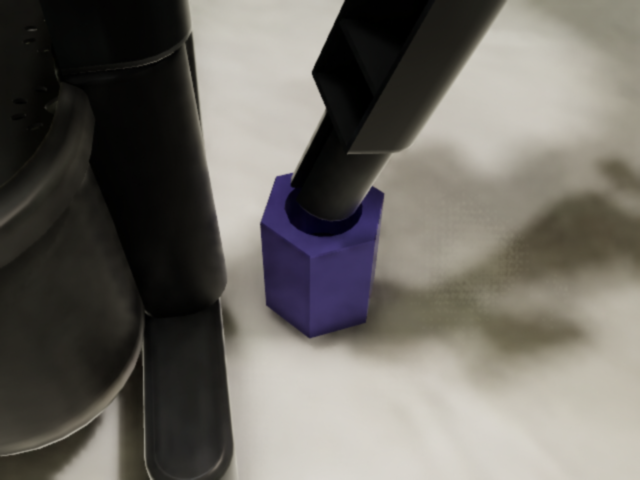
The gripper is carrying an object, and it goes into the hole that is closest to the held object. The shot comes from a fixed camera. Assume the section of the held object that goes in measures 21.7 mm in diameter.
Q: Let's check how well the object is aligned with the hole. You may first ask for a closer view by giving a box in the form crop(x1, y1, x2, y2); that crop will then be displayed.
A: crop(140, 0, 460, 320)
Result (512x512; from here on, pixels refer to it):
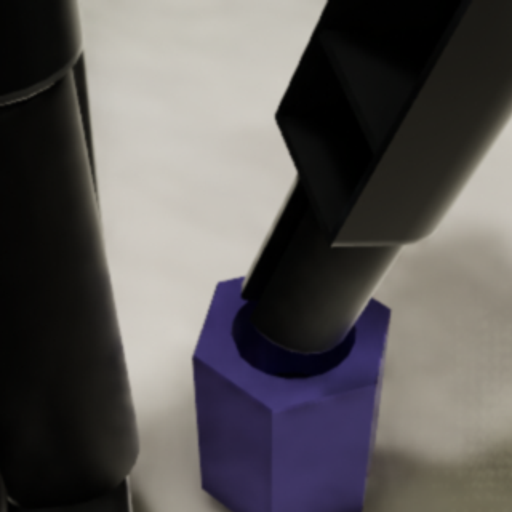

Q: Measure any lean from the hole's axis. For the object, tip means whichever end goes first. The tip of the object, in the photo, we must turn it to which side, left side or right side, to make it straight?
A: right

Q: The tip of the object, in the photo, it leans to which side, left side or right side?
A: left

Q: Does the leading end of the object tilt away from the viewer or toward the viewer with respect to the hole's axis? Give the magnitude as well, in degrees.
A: Away, 1 degree

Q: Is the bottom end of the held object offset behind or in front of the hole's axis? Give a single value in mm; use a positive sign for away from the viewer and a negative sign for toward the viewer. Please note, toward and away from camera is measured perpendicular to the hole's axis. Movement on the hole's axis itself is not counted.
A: 0.7

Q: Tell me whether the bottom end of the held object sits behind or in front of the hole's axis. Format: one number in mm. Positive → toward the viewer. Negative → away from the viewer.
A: -0.7

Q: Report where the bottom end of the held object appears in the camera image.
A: (293,310)

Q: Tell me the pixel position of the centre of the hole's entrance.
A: (293,331)

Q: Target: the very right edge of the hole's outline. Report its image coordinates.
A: (356,332)

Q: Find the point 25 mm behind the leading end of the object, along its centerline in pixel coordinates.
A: (346,218)

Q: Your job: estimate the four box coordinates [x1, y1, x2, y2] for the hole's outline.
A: [231, 286, 355, 378]

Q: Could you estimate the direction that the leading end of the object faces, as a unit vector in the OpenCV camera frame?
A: [-0.36, 0.58, 0.73]

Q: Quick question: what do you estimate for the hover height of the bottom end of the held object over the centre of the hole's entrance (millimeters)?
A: 5.0 mm

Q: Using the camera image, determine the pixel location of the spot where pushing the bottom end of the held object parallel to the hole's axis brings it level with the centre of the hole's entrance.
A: (293,328)

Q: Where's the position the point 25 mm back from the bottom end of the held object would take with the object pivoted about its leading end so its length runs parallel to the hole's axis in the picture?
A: (296,208)
